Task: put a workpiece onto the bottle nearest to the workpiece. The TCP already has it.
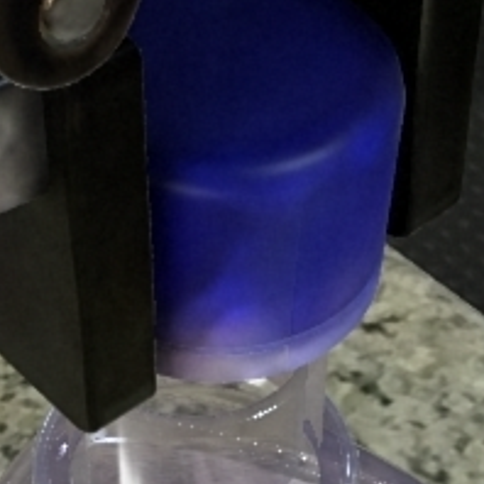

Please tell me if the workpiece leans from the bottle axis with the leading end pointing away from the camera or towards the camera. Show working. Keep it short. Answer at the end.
Leading end at (210, 251)
20 mm back along its center line: (218, 86)
If it were straight, that would be at (209, 75)
The difference has a component of 10.2 px towards the camera
At about 7.38 px/mm, that's 10.2 / 7.38 = 1.4 mm
Its upper end leans asin(1.4 / 20) = 4° that way, so its leading end points away from the camera
Answer: Away
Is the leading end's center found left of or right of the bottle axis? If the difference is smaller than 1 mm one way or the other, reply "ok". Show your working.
Leading end at (210, 251), bottle at (192, 326)
Gap along the axis ≈ 7.3 mm
Pushed straight on, it lands at (210, 307)
Its miss has a component of 17.9 px right
Scale that way ≈ 10.7 px/mm
Offset = 17.9 / 10.7 = 1.7 mm
Answer: Right
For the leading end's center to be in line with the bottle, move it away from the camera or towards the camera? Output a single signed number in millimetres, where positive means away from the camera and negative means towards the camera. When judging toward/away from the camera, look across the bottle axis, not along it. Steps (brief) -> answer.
Leading end at (210, 251), bottle at (192, 326)
Gap along the axis ≈ 7.3 mm
Pushed straight on, it lands at (210, 307)
Its miss has a component of 19.2 px away from the camera
Scale that way ≈ 7.66 px/mm
Offset = 19.2 / 7.66 = 2.5 mm
Answer: -2.5
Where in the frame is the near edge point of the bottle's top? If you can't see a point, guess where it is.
(192, 432)
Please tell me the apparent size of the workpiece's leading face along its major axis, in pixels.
338
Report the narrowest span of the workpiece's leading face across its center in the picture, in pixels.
246
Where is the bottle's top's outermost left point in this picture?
(56, 326)
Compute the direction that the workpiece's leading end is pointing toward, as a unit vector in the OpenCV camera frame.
[0.04, 0.69, 0.72]
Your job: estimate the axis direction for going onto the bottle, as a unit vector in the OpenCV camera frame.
[0.07, 0.74, 0.67]
